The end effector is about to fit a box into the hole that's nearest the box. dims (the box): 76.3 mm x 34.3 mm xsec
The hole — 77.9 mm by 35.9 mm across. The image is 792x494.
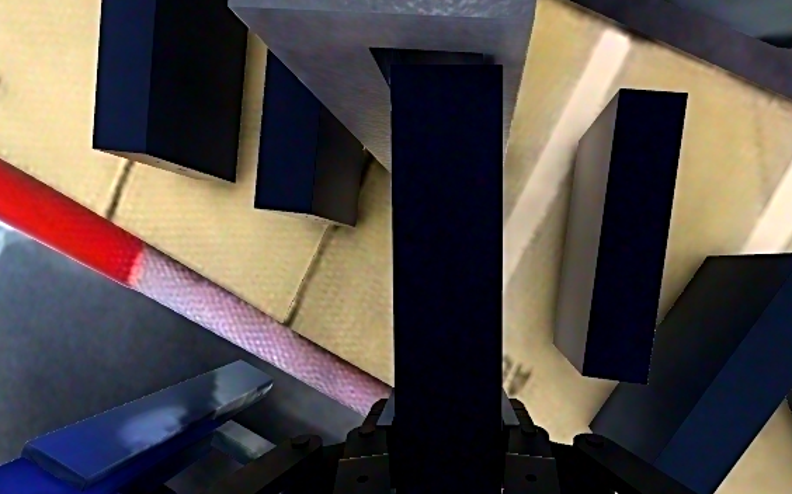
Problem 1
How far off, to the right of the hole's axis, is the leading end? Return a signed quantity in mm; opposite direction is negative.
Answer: 3.0
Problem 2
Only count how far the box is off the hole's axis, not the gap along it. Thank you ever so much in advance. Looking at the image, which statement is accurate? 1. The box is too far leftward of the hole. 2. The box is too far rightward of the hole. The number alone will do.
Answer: 2
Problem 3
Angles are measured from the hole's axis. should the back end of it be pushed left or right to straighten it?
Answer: left
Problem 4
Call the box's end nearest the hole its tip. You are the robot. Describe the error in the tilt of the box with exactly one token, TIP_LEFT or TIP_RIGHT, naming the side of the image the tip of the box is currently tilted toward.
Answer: TIP_LEFT
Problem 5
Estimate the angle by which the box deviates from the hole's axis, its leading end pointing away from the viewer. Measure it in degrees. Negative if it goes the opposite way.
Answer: 0
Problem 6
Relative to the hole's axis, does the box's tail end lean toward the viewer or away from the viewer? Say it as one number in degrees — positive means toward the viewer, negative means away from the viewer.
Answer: 0
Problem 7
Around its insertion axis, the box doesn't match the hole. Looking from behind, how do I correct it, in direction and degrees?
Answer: Counter-clockwise by 6°
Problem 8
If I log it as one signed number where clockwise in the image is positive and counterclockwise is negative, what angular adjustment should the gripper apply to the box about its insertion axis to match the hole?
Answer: -6°
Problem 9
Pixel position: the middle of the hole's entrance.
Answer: [440, 108]
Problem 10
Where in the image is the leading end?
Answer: [446, 116]
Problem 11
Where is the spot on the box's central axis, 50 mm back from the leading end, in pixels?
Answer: [447, 237]
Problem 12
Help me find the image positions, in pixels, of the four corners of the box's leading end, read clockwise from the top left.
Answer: [389, 63], [503, 63], [479, 146], [414, 146]
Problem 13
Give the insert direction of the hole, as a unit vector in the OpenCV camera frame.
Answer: [0.11, -0.99, -0.04]
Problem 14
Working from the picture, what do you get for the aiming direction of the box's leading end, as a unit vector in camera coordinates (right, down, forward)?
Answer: [-0.01, -1.00, -0.05]
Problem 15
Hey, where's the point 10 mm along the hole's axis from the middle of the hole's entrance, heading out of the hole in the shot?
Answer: [437, 132]
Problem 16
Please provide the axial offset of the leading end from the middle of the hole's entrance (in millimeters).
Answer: 4.0 mm
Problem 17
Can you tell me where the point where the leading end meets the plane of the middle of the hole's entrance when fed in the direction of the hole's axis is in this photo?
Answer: [447, 106]
